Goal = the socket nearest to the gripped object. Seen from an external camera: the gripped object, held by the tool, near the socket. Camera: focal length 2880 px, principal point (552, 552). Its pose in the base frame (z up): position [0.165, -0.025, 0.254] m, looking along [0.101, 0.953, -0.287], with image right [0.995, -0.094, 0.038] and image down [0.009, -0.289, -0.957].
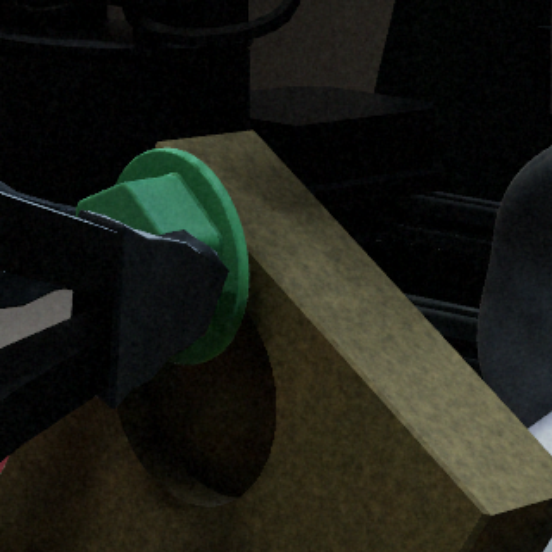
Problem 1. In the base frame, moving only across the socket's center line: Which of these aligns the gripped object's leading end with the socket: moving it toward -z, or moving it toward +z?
-z
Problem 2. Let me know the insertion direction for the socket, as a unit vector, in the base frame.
[0.71, 0.70, 0.00]
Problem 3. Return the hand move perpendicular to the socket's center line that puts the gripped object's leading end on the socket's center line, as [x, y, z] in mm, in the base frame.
[-1.7, 1.7, -22.8]
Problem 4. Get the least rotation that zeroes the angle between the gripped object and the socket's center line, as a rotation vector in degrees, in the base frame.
[-1, 1, 5]
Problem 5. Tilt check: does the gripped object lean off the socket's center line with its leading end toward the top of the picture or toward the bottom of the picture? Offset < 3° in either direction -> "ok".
ok
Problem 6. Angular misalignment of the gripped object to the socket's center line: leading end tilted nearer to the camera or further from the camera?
Nearer
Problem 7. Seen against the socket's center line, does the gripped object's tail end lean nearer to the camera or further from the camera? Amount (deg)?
Further, 4.9°
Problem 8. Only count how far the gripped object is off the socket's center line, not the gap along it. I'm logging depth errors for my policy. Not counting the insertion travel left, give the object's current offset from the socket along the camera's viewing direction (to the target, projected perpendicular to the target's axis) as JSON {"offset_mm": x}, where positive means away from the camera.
{"offset_mm": -8.9}
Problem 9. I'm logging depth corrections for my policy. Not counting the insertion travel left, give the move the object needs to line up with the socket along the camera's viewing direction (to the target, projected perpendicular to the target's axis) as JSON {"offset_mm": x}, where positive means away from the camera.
{"offset_mm": 8.9}
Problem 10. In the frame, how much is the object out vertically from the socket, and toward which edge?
21.2 mm, toward the top edge
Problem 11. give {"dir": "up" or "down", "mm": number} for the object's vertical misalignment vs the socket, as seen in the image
{"dir": "up", "mm": 21.2}
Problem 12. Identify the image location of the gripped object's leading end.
(181, 256)
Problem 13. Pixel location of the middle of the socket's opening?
(192, 388)
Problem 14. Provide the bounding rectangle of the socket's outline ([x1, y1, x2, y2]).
[111, 270, 276, 506]
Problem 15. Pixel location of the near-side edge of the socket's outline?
(273, 375)
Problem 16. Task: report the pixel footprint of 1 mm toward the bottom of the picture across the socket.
6.2
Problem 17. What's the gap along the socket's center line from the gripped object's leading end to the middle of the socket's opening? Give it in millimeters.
4.6 mm
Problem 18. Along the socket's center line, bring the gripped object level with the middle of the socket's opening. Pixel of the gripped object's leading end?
(202, 252)
